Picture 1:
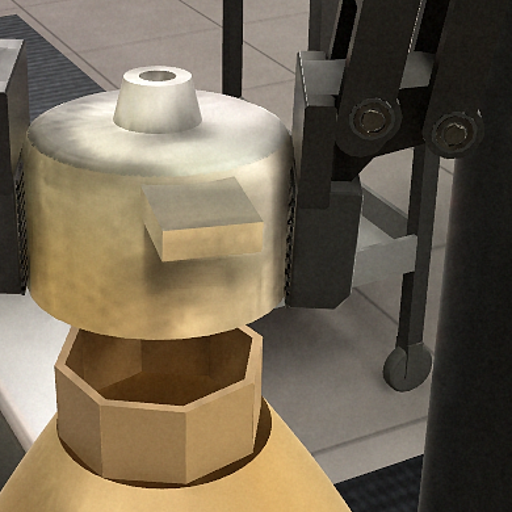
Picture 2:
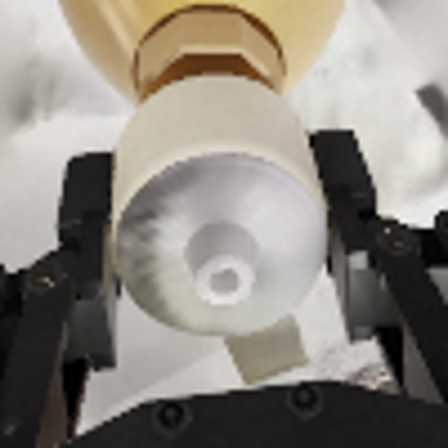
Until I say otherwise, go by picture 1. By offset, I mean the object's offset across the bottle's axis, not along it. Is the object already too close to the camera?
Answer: Yes
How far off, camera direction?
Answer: 1.9 mm too close to the camera.
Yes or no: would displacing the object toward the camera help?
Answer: No
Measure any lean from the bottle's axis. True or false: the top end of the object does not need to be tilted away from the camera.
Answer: True
